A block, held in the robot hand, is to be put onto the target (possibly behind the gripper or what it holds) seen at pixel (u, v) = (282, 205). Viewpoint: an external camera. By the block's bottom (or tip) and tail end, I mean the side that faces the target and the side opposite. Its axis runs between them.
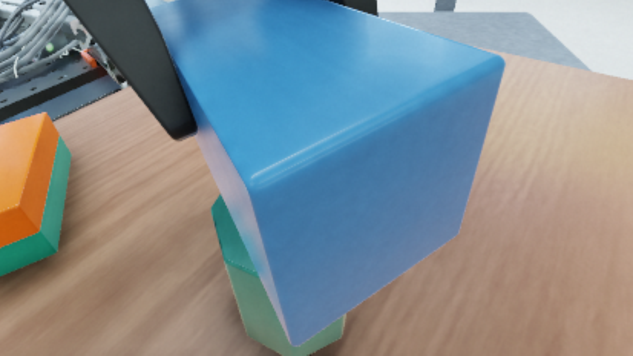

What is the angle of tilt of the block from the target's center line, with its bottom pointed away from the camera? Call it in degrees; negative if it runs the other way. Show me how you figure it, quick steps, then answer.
If it were straight, the block would be seen about 45° from end-on
It's seen about 46° from end-on
Its tail end leans 46 - 45 = 1° away from the camera, so its bottom points toward the camera
=> -1
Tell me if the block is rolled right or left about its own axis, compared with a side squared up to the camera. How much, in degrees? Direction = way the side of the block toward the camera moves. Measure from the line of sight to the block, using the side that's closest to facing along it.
Right, 21 degrees
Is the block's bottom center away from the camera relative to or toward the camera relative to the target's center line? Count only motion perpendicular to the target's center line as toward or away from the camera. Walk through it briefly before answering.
Bottom at x=277, y=153, target at x=282, y=205
Gap along the axis ≈ 21.1 mm
Pushed straight on, it lands at x=284, y=215
Its miss has a component of 9.5 px toward the camera
Scale that way ≈ 3.58 px/mm
Offset = 9.5 / 3.58 = 2.7 mm
=> Toward
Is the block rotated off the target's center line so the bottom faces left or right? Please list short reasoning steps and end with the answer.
Bottom at x=277, y=153
20 mm back along its center line: x=261, y=71
If it were straight, that would be at x=268, y=70
The difference has a component of 6.7 px left
At about 5.68 px/mm, that's 6.7 / 5.68 = 1.2 mm
Its tail end leans asin(1.2 / 20) = 3° that way, so its bottom points right
=> Right
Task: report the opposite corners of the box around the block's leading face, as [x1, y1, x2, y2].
[182, 74, 461, 353]
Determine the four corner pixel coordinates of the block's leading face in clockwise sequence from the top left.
x=182, y=110, x=270, y=74, x=461, y=236, x=294, y=353
